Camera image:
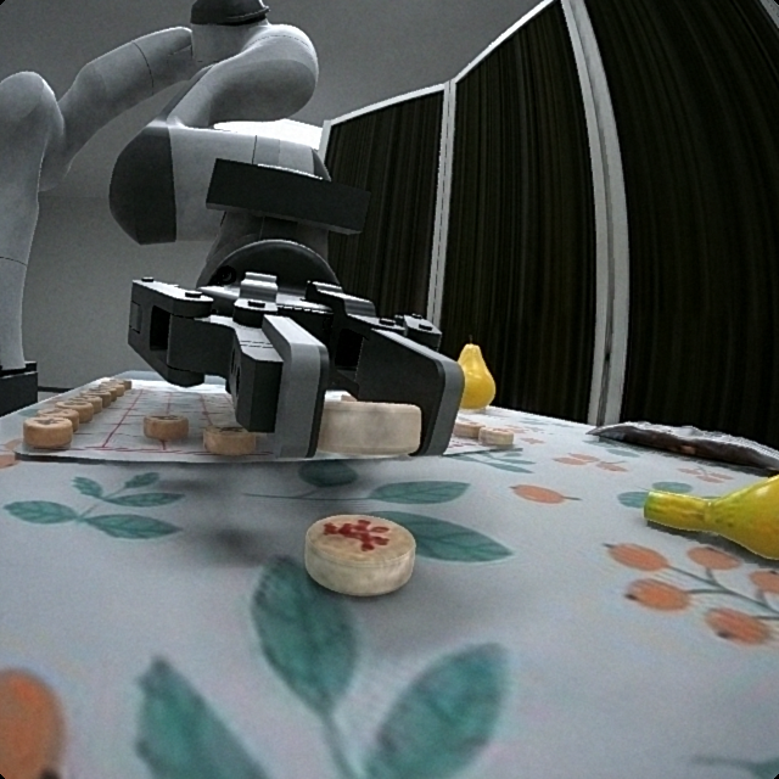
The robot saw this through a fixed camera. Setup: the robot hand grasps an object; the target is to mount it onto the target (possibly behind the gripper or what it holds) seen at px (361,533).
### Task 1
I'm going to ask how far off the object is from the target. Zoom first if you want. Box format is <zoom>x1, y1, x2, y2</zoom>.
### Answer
<zoom>180, 390, 430, 640</zoom>
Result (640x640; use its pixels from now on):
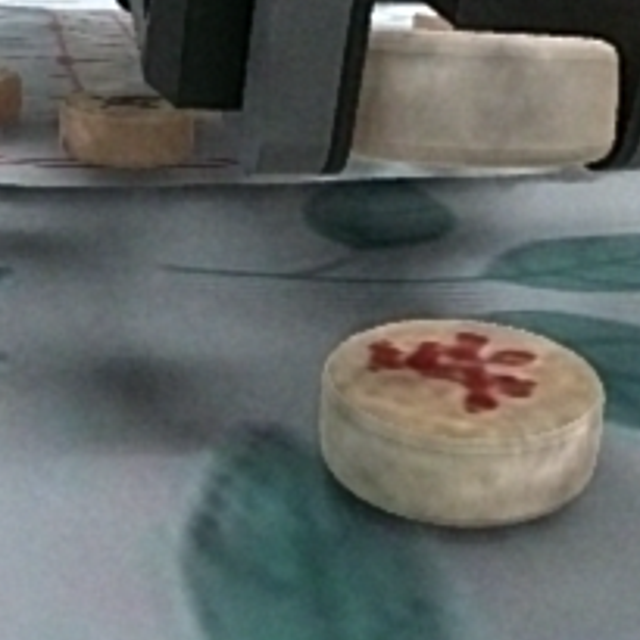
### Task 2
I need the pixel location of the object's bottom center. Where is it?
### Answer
[460, 151]
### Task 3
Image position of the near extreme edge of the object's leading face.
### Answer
[455, 169]
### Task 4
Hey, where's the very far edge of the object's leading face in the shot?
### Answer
[463, 137]
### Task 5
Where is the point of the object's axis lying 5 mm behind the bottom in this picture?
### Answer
[462, 90]
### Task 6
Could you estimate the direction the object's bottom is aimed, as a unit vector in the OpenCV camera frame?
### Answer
[-0.05, 1.00, -0.06]
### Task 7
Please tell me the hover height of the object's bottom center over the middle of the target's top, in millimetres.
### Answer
20 mm
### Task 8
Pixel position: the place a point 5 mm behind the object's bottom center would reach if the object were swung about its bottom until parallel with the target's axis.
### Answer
[465, 91]
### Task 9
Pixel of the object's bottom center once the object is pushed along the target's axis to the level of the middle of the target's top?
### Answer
[441, 371]
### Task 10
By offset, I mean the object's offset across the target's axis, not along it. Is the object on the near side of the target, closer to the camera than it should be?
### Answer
Yes
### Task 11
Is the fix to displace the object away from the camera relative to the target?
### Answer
Yes
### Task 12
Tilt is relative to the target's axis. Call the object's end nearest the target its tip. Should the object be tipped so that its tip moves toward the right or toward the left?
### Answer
Its tip should move toward the left.
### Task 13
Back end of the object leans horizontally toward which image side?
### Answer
Left
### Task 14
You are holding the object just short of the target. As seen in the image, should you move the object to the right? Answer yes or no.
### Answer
Yes
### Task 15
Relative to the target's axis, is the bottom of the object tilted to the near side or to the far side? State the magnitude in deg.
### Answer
Near side, 7°
